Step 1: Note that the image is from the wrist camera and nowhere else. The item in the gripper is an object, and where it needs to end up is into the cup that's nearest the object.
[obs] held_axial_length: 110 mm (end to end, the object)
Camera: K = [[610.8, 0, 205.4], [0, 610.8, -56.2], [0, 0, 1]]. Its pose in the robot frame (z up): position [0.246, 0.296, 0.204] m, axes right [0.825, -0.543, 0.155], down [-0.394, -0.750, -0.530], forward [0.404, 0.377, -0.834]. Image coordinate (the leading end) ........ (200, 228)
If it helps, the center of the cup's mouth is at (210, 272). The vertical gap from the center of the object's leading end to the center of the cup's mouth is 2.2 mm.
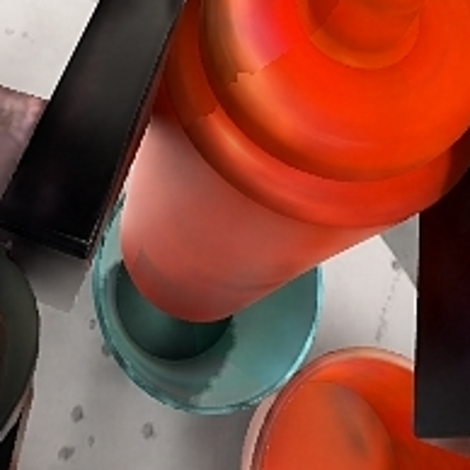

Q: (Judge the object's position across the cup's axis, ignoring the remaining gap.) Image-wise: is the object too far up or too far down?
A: Too far up
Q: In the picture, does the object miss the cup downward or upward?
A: It misses upward in the picture.
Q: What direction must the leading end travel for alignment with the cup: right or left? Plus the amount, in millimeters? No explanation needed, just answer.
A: right, 2.6 mm
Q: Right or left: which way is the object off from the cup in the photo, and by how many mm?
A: Left, 2.6 mm
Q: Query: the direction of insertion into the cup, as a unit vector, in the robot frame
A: [0.00, 0.00, -1.00]
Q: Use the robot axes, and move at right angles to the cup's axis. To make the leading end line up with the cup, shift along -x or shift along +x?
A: -x
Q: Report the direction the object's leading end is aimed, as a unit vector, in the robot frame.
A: [-0.01, 0.01, -1.00]
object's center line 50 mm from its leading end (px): (255, 179)
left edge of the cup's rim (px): (98, 271)
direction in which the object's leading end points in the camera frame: [-0.17, 0.53, 0.83]
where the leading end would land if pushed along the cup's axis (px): (198, 229)
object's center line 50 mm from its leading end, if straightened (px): (251, 179)
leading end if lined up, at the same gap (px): (212, 271)
